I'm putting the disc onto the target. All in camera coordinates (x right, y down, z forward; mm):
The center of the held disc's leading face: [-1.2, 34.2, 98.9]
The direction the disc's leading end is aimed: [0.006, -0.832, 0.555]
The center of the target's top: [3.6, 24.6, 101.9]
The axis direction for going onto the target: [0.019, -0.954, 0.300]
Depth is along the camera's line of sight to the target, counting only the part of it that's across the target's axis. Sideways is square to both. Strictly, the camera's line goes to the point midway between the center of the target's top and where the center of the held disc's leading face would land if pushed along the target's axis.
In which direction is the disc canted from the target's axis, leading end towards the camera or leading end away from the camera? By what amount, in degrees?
16 degrees away
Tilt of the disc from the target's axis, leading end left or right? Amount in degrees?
1 degree left
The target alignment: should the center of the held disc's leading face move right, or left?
Right
